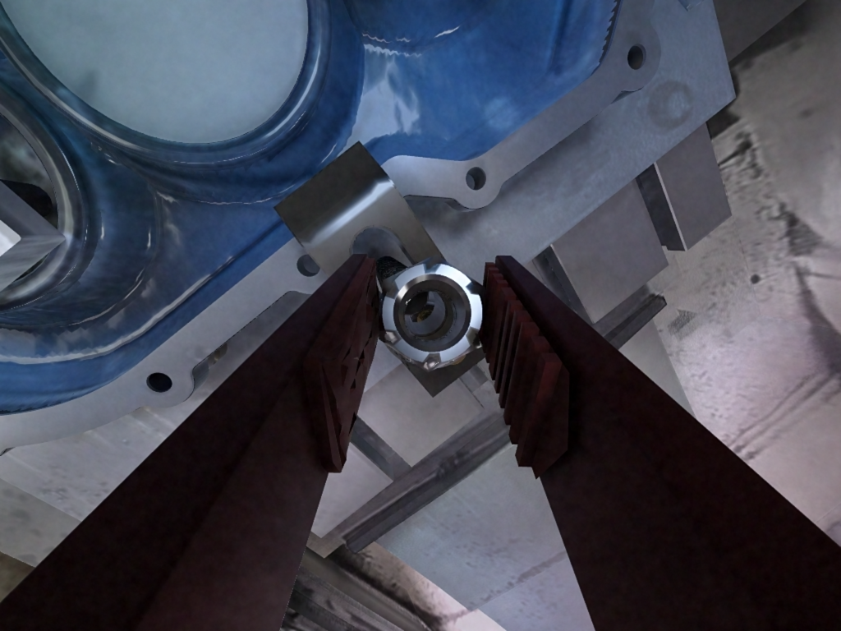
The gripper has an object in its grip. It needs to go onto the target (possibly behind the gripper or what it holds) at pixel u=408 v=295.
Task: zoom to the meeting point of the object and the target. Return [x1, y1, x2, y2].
[330, 210, 520, 400]
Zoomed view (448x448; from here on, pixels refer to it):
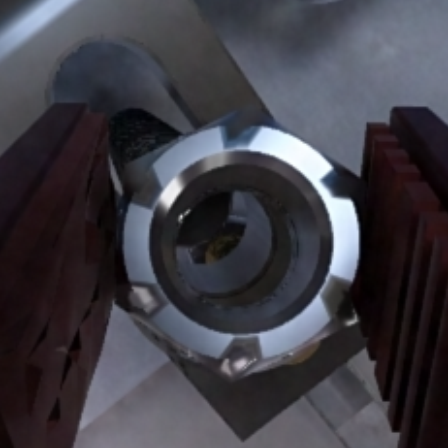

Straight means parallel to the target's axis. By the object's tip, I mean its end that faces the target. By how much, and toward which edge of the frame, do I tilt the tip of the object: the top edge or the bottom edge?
17° toward the top edge

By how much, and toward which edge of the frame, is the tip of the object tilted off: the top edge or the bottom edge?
17° toward the bottom edge

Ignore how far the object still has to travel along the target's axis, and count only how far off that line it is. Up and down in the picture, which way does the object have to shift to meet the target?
Up

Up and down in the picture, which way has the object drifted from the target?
Down

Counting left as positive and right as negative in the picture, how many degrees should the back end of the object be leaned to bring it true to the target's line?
-11°

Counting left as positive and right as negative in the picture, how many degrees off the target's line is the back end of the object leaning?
11°
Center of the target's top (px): (185, 201)
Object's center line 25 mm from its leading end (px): (241, 242)
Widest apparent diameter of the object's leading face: 244 px
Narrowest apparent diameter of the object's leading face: 242 px
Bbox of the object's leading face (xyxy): [112, 127, 356, 371]
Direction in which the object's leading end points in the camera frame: [0.00, 0.03, 1.00]
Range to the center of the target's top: 9.2 cm
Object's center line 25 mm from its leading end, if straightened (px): (291, 315)
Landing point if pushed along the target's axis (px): (225, 238)
